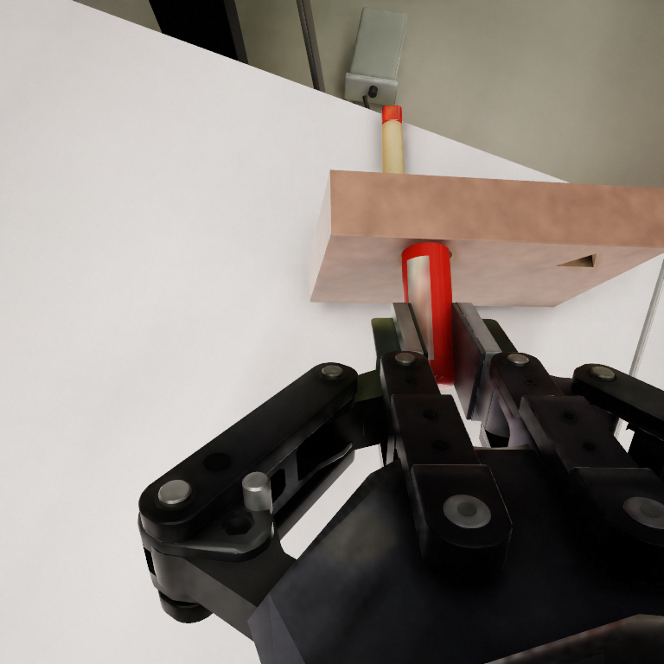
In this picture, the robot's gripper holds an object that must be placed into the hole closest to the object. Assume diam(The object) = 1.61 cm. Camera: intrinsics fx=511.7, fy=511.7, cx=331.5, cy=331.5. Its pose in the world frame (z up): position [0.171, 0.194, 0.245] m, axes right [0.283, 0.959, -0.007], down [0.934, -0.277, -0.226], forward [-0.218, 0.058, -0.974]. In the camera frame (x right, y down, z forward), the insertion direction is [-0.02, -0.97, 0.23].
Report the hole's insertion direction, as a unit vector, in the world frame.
[-0.96, 0.27, 0.00]

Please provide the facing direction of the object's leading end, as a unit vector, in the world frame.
[-0.95, 0.29, -0.07]

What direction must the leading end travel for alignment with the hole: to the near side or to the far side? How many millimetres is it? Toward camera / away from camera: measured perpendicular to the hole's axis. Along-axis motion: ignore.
far side, 9 mm

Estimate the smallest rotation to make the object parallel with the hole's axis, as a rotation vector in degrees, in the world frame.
[1, 4, 1]

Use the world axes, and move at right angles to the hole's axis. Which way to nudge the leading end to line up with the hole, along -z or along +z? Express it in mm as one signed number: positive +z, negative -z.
-8

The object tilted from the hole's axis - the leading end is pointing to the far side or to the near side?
far side

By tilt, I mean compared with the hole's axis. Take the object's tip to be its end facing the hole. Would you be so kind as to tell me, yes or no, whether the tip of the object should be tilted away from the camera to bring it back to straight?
No

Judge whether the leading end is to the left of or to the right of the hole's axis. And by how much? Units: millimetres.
0 mm

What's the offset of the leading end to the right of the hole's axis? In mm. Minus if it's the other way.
0
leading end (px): (425,252)
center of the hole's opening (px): (426,257)
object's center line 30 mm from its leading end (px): (429,336)
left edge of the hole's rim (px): (401,259)
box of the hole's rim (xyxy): [401, 247, 452, 265]
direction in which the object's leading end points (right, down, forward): [0.01, -0.96, 0.29]
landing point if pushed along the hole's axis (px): (424,248)
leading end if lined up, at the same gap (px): (426,261)
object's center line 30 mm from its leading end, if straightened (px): (430,338)
